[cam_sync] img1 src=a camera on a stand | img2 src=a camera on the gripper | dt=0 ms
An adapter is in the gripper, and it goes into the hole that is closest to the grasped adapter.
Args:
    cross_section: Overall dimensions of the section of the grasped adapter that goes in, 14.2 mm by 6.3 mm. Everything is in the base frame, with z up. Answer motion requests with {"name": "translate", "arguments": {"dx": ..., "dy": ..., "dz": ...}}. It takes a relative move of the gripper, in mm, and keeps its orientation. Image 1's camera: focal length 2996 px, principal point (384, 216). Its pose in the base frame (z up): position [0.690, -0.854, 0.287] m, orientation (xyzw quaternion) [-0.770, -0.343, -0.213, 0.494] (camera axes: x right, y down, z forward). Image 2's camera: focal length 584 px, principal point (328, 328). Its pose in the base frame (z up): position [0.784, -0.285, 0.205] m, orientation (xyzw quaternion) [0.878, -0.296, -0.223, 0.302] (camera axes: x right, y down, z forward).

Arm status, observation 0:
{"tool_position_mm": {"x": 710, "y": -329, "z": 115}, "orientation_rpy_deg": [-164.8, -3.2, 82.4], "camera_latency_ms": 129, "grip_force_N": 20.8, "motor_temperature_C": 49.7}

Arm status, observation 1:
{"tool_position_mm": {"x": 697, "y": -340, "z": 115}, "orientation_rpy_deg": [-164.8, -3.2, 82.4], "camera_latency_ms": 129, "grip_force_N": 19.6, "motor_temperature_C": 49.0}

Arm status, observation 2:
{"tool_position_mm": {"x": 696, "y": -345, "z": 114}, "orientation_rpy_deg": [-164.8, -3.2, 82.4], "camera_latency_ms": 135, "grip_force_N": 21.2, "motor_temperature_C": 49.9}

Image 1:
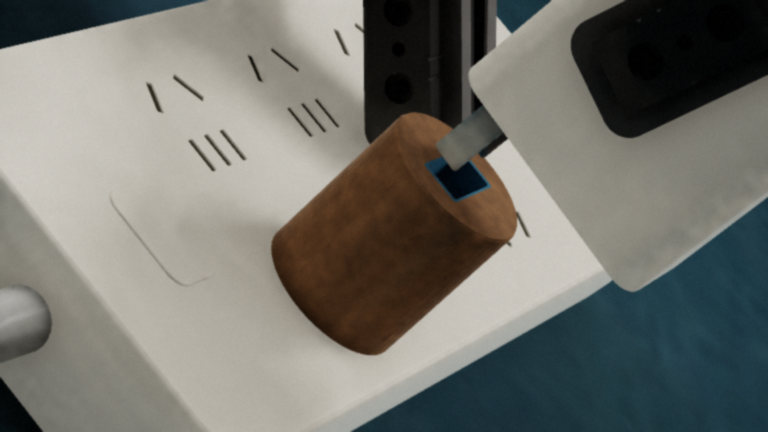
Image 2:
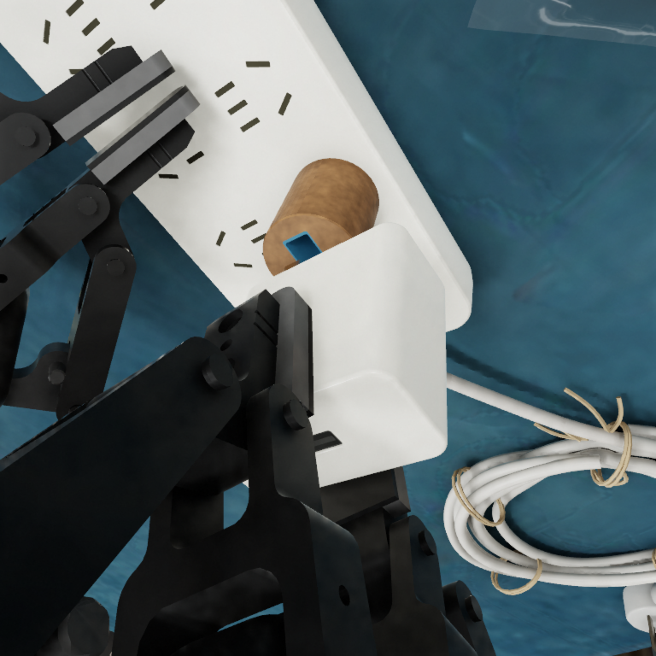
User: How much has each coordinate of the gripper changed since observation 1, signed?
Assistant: {"x": -1, "y": -5, "z": -1}
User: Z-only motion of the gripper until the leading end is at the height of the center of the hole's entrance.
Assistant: {"name": "translate", "arguments": {"dx": 0, "dy": 0, "dz": -5}}
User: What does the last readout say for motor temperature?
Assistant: 49.9 C
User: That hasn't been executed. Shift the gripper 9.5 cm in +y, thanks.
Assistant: {"name": "translate", "arguments": {"dx": 0, "dy": 95, "dz": 0}}
